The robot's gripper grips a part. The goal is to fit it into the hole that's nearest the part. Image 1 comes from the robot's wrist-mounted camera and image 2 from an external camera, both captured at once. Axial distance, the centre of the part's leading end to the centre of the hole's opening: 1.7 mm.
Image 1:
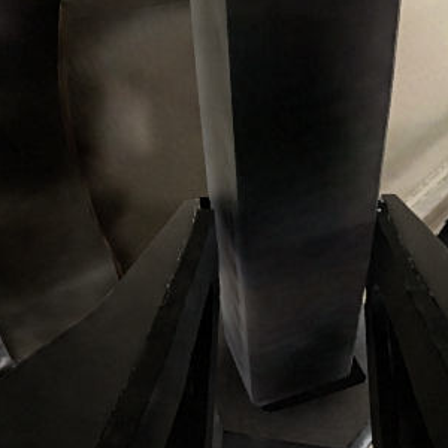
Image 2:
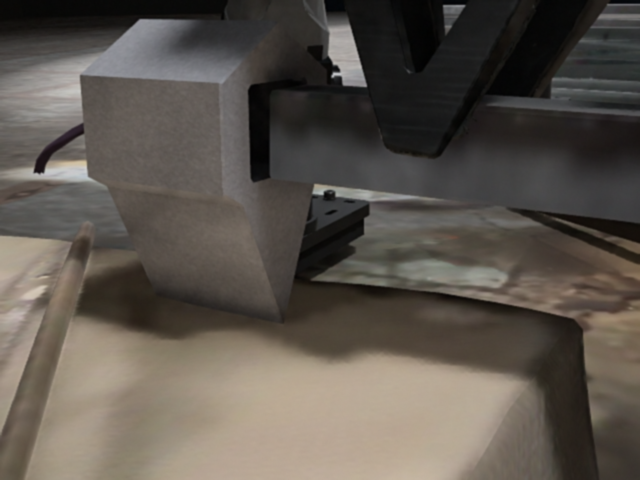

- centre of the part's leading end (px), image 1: (286, 354)
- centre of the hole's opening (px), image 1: (298, 357)
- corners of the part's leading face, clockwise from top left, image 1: (223, 333), (314, 305), (352, 374), (254, 408)
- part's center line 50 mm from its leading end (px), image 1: (288, 181)
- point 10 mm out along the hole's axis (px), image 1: (304, 331)
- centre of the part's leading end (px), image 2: (292, 129)
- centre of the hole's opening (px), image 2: (279, 128)
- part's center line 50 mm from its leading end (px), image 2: (506, 149)
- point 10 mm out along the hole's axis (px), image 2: (316, 131)
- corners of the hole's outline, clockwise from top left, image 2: (247, 85), (307, 76), (308, 166), (250, 183)
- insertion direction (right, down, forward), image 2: [-0.84, -0.14, 0.52]
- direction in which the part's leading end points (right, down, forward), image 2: [-0.89, -0.13, 0.43]
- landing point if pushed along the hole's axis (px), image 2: (286, 129)
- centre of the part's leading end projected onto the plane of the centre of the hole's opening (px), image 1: (285, 358)
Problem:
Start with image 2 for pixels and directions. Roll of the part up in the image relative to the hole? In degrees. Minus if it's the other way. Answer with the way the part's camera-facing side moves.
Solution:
+1
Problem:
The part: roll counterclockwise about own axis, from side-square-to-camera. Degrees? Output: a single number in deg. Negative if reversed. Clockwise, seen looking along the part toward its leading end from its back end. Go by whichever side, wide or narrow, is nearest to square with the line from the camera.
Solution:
+10
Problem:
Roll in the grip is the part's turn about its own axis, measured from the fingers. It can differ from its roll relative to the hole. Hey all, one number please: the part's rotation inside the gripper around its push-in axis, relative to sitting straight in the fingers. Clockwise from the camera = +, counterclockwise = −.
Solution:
-21°
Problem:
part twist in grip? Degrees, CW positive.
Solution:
-21°
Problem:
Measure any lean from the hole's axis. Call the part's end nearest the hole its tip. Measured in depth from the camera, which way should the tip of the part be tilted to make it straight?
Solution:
Away from the camera
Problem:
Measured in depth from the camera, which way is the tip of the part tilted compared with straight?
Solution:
Toward the camera
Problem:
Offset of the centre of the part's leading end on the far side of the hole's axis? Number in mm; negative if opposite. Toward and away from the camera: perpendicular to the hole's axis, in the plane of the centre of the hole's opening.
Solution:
+3
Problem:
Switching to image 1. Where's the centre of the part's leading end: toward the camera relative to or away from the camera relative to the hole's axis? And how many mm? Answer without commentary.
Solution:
toward, 1 mm
